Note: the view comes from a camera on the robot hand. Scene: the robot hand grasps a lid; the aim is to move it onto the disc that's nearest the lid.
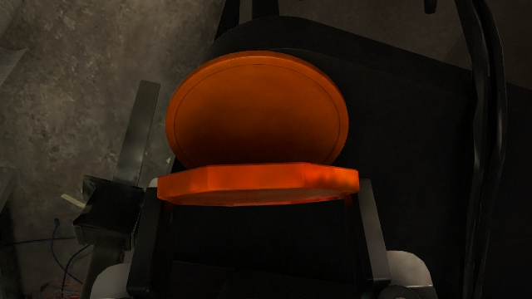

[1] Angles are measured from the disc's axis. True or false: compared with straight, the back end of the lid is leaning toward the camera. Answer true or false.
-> false
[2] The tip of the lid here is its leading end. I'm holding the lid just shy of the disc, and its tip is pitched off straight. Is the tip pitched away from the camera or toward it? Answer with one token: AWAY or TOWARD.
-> TOWARD
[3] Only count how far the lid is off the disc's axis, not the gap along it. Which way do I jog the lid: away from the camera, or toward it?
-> toward
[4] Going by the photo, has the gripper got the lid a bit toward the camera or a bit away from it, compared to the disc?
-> A bit away from the camera, 4.3 mm.
